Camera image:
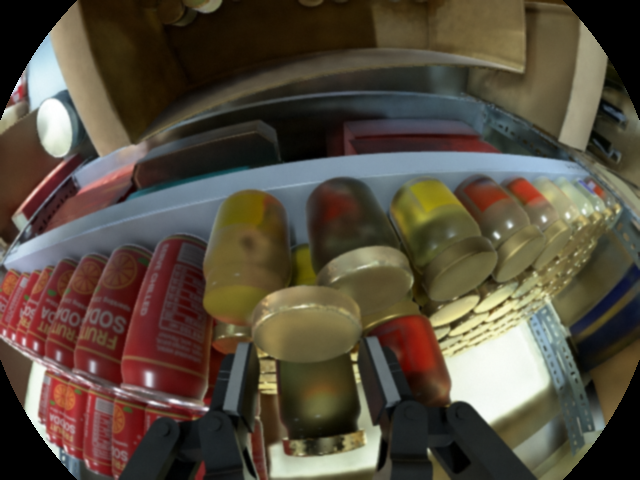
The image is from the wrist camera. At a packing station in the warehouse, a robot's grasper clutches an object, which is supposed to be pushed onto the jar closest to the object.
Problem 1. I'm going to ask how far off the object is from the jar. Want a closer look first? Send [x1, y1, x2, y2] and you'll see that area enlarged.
[180, 150, 500, 470]
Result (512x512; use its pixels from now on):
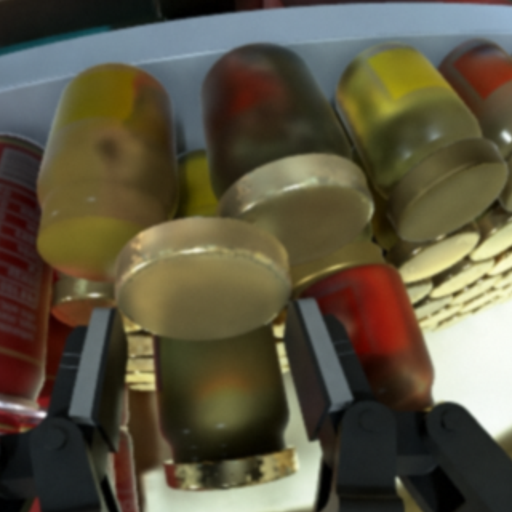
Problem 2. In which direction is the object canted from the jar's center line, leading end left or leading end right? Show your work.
Leading end at [202, 274]
10 mm back along its center line: [204, 303]
If it were straight, that would be at [206, 306]
The difference has a component of 2.6 px left
At about 3.56 px/mm, that's 2.6 / 3.56 = 0.7 mm
Its tail end leans asin(0.7 / 10) = 4° that way, so its leading end points right
So: right
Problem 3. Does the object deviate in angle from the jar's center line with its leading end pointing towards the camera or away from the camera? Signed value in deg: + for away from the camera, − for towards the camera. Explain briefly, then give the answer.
If it were straight, the object would be seen about 65° from end-on
It's seen about 55° from end-on
Its tail end leans 65 - 55 = 10° towards the camera, so its leading end points away from the camera
So: 10
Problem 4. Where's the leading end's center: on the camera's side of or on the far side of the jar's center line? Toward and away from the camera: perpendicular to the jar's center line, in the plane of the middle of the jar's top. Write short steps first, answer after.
Leading end at [202, 274], jar at [103, 254]
Gap along the axis ≈ 10.3 mm
Pushed straight on, it lands at [199, 245]
Its miss has a component of 9.2 px towards the camera
Scale that way ≈ 1.54 px/mm
Offset = 9.2 / 1.54 = 6.0 mm
So: camera's side
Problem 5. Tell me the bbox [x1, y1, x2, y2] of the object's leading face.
[115, 215, 288, 315]
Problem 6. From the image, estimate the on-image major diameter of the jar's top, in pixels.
135 px
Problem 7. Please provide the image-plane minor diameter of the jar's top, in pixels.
65 px
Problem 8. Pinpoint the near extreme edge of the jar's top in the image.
[94, 216]
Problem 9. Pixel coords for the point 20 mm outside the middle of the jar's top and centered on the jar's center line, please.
[101, 313]
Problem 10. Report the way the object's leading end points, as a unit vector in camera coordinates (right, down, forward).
[-0.08, -0.57, 0.81]
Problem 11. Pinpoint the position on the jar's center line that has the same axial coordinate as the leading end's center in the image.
[102, 284]
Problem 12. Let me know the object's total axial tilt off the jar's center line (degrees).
10 degrees
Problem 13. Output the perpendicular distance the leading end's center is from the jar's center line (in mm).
30.6 mm
